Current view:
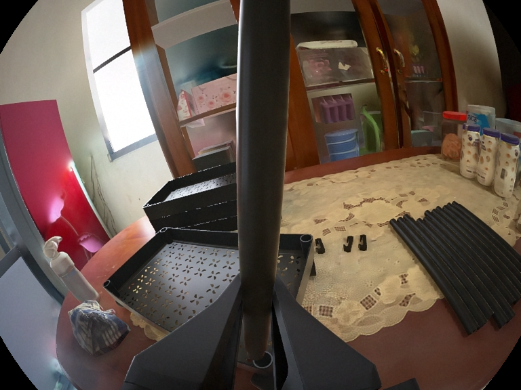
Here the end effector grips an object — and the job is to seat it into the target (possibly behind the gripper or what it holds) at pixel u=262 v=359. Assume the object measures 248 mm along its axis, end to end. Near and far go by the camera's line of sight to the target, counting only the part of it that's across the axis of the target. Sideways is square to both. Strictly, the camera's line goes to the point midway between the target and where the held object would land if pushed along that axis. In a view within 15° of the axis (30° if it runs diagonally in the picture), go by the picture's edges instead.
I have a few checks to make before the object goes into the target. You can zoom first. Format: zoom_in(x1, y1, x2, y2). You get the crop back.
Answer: zoom_in(220, 280, 320, 380)
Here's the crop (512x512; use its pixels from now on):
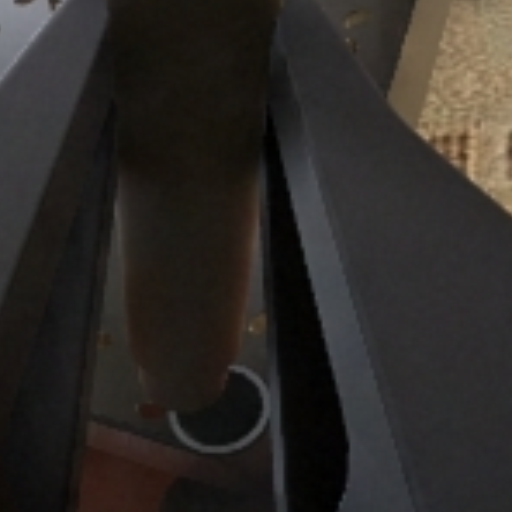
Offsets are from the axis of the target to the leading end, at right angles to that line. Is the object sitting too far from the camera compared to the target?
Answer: Yes
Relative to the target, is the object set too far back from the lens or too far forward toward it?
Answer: Too far back from the lens, 3.4 mm.
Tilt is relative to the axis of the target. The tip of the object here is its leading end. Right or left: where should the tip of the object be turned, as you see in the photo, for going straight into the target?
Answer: right
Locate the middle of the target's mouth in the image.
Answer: (219, 407)
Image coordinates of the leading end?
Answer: (183, 377)
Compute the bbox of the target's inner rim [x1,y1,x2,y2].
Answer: [178, 371, 261, 444]
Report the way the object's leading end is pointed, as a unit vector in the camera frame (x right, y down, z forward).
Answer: [-0.03, 0.92, 0.39]
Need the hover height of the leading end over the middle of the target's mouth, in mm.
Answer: 11.2
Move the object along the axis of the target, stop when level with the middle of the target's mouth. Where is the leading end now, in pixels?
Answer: (201, 398)
